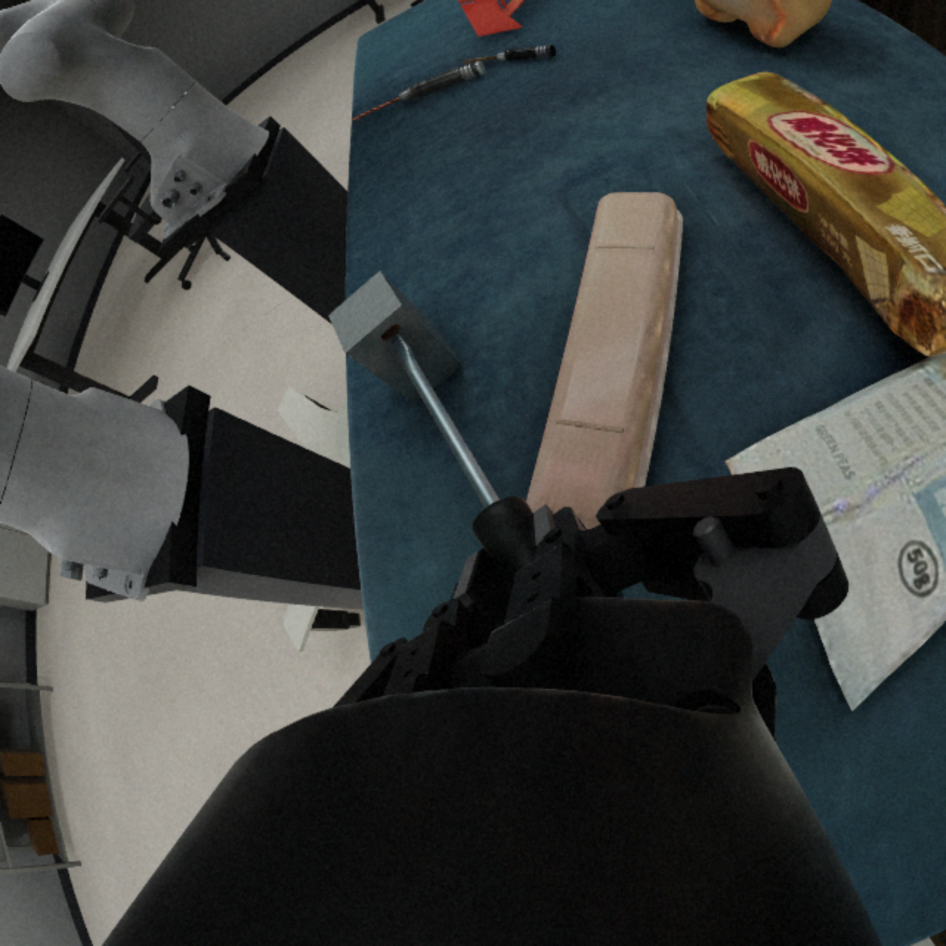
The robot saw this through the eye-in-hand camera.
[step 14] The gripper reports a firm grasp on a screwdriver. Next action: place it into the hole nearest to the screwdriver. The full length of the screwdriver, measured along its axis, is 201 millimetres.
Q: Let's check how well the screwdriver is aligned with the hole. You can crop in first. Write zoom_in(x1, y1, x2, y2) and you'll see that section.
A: zoom_in(340, 270, 490, 420)
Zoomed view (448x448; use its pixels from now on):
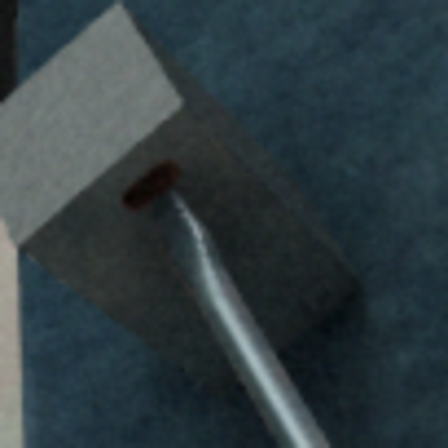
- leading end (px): (163, 205)
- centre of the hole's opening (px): (151, 185)
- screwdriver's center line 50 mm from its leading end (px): (290, 419)
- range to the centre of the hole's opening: 23.2 cm
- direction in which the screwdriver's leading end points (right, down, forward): [-0.45, -0.76, 0.47]
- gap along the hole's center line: 2.8 mm
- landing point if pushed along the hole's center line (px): (157, 194)
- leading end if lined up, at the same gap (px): (157, 196)
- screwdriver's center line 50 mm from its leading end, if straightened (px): (286, 423)
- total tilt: 1 degree
